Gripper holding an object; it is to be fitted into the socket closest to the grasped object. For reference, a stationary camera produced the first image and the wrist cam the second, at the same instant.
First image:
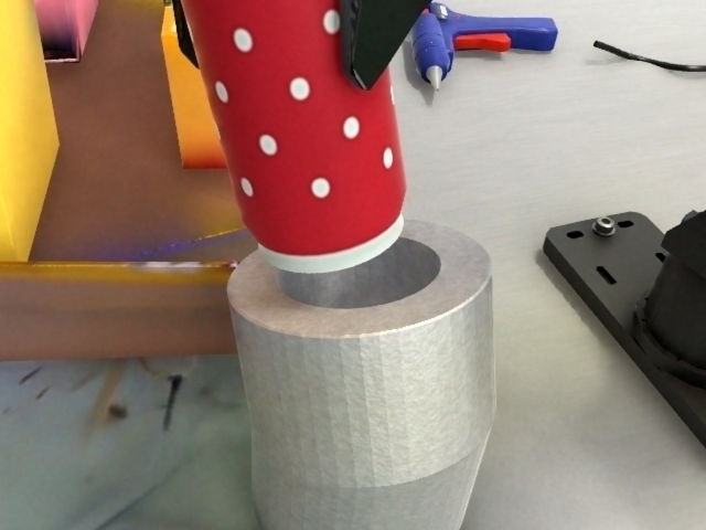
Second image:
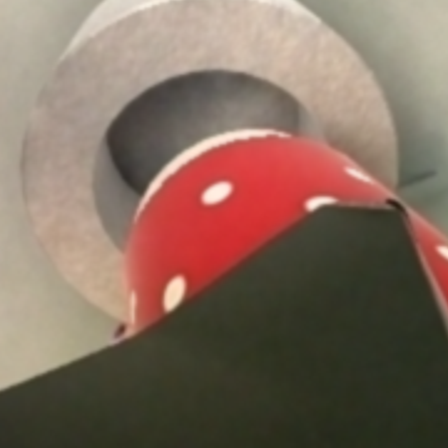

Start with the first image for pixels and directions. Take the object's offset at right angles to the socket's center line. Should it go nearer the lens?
Yes
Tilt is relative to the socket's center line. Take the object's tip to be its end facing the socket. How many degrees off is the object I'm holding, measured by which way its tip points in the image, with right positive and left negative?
4°
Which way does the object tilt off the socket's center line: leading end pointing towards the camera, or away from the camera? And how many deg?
away, 7 degrees
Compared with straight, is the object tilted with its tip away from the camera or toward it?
It's tilted with its tip away from the camera.
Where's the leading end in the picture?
x=330, y=231
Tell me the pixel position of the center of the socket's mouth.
x=358, y=268
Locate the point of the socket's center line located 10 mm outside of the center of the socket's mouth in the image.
x=355, y=242
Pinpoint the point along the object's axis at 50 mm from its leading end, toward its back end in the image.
x=302, y=97
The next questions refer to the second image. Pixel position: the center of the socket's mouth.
x=214, y=188
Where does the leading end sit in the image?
x=246, y=239
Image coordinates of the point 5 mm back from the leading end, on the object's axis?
x=252, y=249
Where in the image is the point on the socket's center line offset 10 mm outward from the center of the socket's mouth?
x=217, y=207
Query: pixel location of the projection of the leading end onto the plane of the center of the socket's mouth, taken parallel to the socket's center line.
x=238, y=210
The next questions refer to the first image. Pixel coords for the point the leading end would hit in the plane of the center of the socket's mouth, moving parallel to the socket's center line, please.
x=335, y=267
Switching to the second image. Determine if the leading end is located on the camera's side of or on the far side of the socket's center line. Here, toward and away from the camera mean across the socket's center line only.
far side
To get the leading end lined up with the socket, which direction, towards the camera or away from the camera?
towards
